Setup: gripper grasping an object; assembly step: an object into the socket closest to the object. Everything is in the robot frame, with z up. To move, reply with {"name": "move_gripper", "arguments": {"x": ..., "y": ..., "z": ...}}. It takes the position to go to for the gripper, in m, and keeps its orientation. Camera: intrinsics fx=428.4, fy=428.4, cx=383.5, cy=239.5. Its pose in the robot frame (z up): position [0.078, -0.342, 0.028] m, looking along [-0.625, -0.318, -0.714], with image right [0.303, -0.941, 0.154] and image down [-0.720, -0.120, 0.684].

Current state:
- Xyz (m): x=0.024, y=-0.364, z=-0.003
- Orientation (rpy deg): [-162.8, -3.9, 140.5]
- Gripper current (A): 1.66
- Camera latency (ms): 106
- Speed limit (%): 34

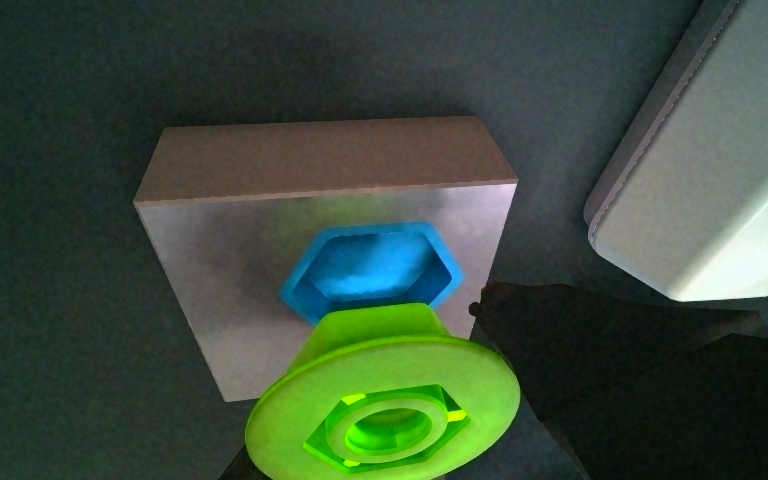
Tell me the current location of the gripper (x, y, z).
x=0.024, y=-0.364, z=-0.003
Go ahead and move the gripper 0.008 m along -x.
{"name": "move_gripper", "arguments": {"x": 0.016, "y": -0.364, "z": -0.003}}
